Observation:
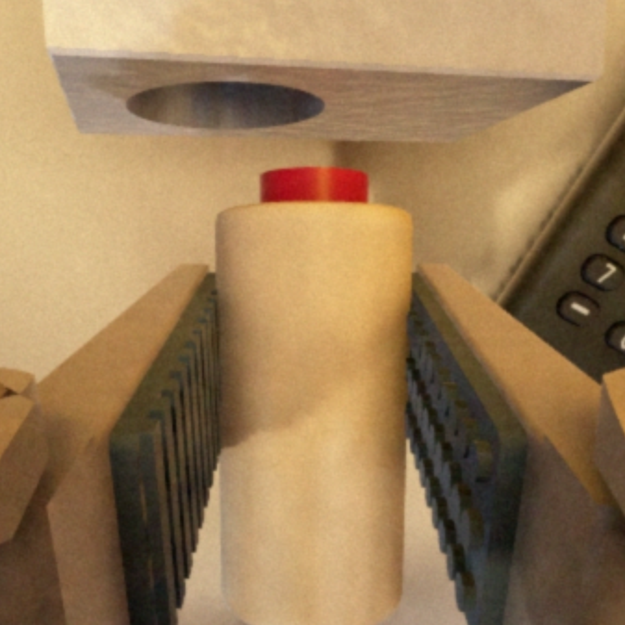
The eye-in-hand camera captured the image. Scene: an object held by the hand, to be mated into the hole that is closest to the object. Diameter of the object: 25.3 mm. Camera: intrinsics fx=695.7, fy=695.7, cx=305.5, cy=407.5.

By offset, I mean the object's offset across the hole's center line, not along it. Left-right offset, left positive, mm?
-11 mm
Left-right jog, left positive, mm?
11 mm
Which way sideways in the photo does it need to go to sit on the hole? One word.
left
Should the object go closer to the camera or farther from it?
Farther
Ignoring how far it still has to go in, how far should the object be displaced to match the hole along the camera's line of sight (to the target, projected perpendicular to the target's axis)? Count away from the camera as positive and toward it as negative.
+8 mm
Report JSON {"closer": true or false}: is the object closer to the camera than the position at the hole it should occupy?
{"closer": true}
